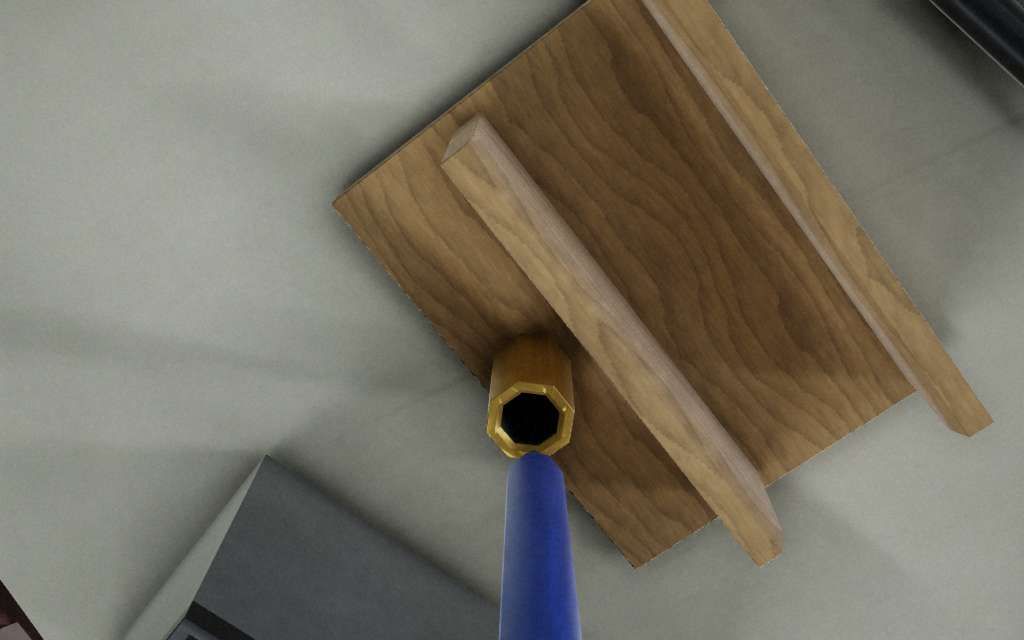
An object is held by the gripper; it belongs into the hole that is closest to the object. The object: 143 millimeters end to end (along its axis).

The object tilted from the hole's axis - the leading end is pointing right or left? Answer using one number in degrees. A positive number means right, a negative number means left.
0

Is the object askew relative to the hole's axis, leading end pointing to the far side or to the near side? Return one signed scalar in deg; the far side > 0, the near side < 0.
10

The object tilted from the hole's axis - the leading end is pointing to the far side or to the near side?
Far side

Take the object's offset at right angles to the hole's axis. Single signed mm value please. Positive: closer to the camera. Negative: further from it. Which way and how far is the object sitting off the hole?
-6

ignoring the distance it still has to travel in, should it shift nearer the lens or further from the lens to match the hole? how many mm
nearer the lens, 6 mm

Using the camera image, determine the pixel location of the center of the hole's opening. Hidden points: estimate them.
[530, 421]

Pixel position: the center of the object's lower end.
[533, 456]

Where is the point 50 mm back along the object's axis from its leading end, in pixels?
[536, 550]

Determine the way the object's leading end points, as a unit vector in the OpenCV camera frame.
[0.01, -0.16, 0.99]

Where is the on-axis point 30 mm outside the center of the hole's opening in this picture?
[530, 494]

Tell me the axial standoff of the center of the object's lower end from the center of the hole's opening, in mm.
4 mm

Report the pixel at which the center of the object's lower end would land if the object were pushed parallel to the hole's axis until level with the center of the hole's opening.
[533, 447]
